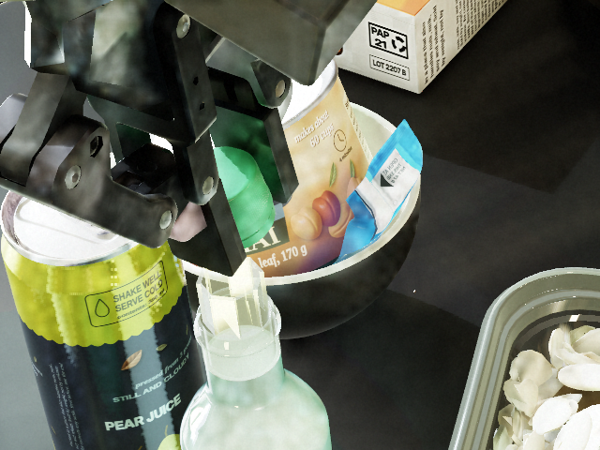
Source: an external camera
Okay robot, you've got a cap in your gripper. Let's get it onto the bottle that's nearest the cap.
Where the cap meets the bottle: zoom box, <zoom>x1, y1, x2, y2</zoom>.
<zoom>160, 190, 330, 360</zoom>
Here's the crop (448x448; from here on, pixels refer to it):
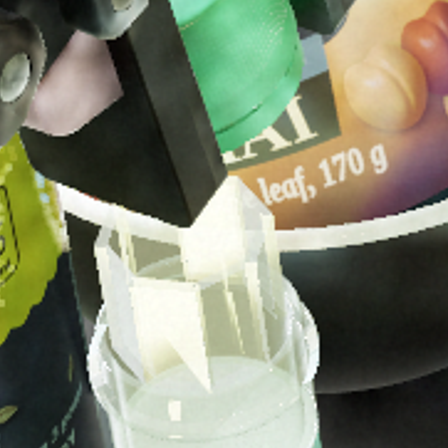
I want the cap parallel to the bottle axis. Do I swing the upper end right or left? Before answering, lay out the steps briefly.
Leading end at (198, 81)
10 mm back along its center line: (171, 21)
If it were straight, that would be at (188, 14)
The difference has a component of 17.5 px left
At about 9.14 px/mm, that's 17.5 / 9.14 = 1.9 mm
Its upper end leans asin(1.9 / 10) = 11° that way, so its leading end points right
So: right
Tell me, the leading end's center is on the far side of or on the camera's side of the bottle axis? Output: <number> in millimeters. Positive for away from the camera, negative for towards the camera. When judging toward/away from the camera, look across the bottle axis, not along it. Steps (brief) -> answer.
Leading end at (198, 81), bottle at (183, 230)
Gap along the axis ≈ 17.3 mm
Pushed straight on, it lands at (215, 195)
Its miss has a component of 30.1 px away from the camera
Scale that way ≈ 6.04 px/mm
Offset = 30.1 / 6.04 = 5.0 mm
So: 5.0
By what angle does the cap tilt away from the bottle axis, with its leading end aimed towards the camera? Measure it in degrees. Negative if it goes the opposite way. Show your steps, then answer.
Leading end at (198, 81)
10 mm back along its center line: (171, 21)
If it were straight, that would be at (188, 14)
The difference has a component of 3.6 px towards the camera
At about 5.95 px/mm, that's 3.6 / 5.95 = 0.6 mm
Its upper end leans asin(0.6 / 10) = 3° that way, so its leading end points away from the camera
So: -3
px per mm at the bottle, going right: 8.9
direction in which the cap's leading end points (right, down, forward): [0.27, 0.66, 0.71]
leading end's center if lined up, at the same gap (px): (165, 117)
